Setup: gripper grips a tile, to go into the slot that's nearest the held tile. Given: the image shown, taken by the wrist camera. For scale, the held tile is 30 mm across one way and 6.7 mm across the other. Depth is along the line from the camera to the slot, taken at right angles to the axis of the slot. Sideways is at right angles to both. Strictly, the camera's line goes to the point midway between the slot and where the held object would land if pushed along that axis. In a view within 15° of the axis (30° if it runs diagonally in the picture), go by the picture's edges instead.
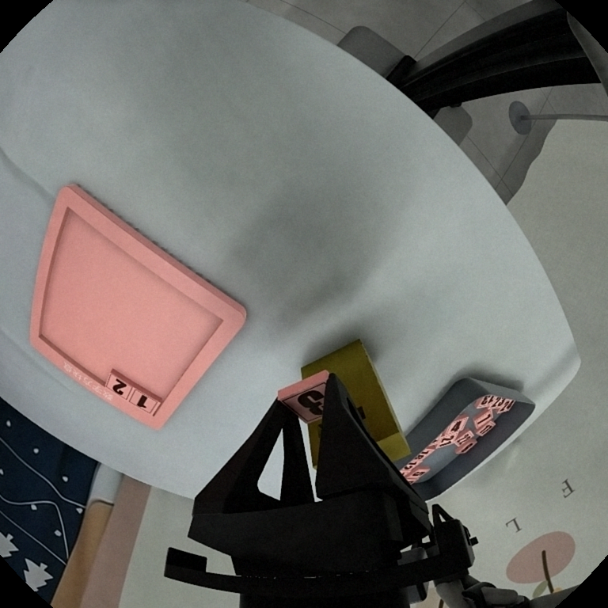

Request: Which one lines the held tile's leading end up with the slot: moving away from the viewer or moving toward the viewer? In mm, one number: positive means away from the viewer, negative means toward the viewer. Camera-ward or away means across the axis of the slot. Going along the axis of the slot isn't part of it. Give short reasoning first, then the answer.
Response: Leading end at (328, 411), slot at (340, 422)
Gap along the axis ≈ 25.2 mm
Pushed straight in, it lands at (345, 430)
Its miss has a component of 9.2 px toward the viewer
Scale that way ≈ 1.17 px/mm
Offset = 9.2 / 1.17 = 7.9 mm
Answer: 7.9
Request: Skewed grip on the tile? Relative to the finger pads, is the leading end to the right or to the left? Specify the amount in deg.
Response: 0°
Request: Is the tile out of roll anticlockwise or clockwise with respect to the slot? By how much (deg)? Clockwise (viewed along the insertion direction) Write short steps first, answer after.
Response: Across its leading end, its midline runs from (306, 419) to (351, 401)
Matched to the slot, that would run from (306, 421) to (350, 400)
So it's rolled about 4° clockwise
Answer: clockwise, 4°
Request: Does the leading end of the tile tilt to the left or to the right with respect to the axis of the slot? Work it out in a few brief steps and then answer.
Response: Leading end at (328, 411)
30 mm back along its center line: (300, 385)
If it were straight, that would be at (302, 381)
The difference has a component of 3.8 px to the left
At about 1.94 px/mm, that's 3.8 / 1.94 = 2.0 mm
Its tail end leans asin(2.0 / 30) = 4° that way, so its leading end points to the right
Answer: right
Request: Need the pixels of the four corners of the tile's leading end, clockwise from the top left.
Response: (305, 415), (350, 397), (352, 406), (306, 424)
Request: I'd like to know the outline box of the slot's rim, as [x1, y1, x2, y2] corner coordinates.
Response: [316, 405, 365, 438]
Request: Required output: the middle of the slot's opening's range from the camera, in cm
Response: 18.7 cm
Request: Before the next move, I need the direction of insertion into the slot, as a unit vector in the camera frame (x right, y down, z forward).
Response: [0.49, 0.75, 0.44]
